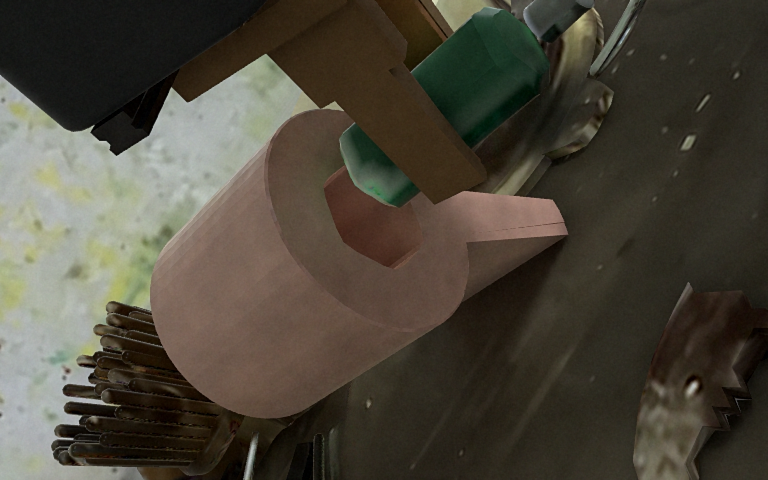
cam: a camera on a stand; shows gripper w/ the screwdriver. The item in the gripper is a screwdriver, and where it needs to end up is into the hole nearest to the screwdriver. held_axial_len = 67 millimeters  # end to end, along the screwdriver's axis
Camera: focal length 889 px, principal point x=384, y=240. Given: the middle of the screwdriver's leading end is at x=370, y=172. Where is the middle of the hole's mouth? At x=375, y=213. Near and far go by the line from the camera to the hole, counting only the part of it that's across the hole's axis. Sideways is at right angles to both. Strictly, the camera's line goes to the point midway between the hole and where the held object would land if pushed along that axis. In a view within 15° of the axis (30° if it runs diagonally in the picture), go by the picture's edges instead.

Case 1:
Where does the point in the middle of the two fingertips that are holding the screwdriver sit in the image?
x=460, y=136
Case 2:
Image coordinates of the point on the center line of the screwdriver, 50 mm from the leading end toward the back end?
x=521, y=40
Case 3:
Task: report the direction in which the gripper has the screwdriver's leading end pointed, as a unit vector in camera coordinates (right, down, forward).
[-0.64, 0.51, 0.57]
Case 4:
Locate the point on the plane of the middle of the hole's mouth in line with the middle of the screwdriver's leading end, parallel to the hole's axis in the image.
x=355, y=185
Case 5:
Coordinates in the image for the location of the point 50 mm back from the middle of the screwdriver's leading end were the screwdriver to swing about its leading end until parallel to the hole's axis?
x=515, y=46
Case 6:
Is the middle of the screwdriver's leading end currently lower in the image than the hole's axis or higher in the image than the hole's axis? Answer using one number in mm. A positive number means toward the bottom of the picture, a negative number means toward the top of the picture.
-8.5
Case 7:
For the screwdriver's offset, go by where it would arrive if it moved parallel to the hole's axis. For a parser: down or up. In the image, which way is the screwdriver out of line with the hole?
up
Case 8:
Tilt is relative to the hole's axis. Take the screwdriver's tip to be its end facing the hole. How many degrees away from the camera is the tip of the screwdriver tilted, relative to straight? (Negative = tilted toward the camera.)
-5°
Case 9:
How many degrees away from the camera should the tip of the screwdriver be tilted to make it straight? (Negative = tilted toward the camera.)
5°
